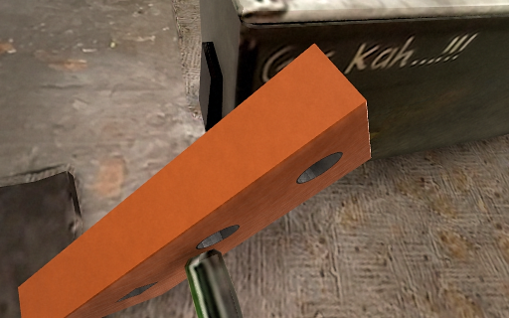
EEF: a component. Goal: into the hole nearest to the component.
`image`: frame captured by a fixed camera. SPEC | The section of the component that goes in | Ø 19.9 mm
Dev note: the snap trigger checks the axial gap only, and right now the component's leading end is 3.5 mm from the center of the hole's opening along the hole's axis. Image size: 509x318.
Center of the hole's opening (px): x=218, y=237
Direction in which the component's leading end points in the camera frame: [-0.37, -0.90, 0.24]
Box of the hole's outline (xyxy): [197, 225, 238, 248]

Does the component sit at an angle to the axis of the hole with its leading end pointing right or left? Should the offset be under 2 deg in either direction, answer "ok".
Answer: Right

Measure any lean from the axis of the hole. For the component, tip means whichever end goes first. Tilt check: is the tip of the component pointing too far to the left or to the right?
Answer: right
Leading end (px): x=201, y=253
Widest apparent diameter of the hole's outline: 46 px
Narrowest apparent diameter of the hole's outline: 9 px
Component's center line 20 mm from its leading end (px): x=213, y=293

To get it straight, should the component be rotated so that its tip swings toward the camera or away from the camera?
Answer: Away from the camera

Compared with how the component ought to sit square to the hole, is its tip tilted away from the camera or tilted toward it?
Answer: Toward it
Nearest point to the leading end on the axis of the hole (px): x=221, y=243
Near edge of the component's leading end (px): x=200, y=254
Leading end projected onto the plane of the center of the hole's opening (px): x=198, y=247
